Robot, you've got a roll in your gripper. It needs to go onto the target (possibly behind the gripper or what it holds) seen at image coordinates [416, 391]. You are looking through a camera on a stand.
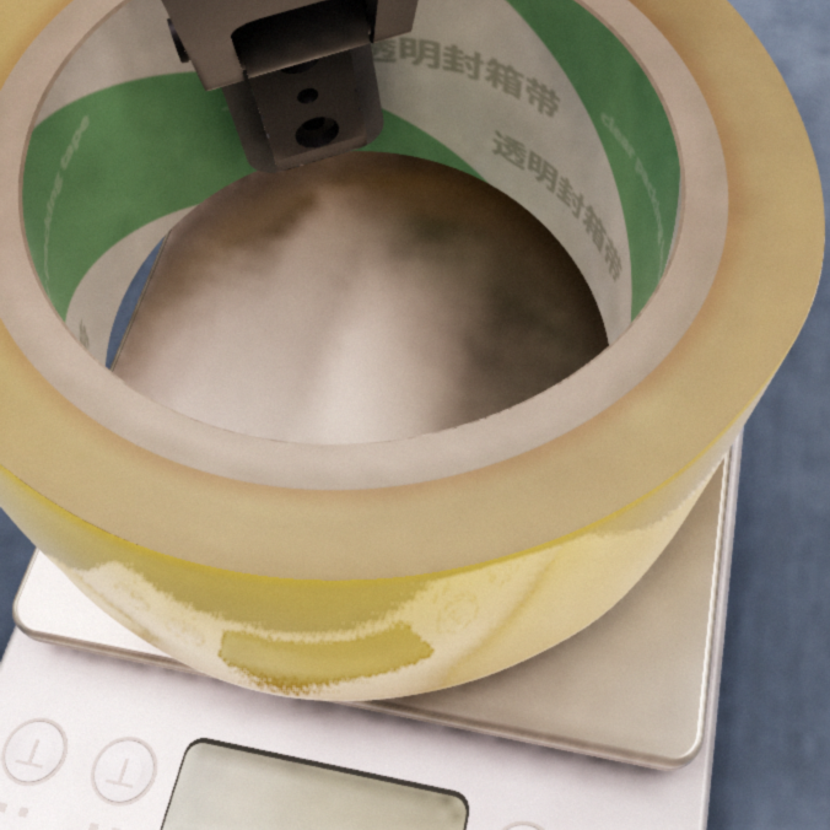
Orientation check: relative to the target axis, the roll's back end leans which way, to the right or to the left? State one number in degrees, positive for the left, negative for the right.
-5
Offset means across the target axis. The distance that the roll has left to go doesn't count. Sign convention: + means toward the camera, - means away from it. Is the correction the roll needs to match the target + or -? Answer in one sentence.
The correction is +.
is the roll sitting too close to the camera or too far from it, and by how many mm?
too far from the camera, 4.0 mm
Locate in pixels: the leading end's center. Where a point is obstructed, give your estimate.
[369, 349]
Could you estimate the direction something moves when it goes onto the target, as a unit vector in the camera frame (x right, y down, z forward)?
[0.02, 0.50, 0.87]
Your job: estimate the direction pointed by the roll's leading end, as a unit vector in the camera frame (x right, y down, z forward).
[-0.07, 0.50, 0.86]
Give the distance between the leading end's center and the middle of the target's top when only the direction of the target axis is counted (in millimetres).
8.6
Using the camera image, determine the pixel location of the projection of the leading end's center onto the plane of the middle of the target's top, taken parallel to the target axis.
[374, 375]
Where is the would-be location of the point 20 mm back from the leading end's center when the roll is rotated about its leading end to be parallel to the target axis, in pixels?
[355, 276]
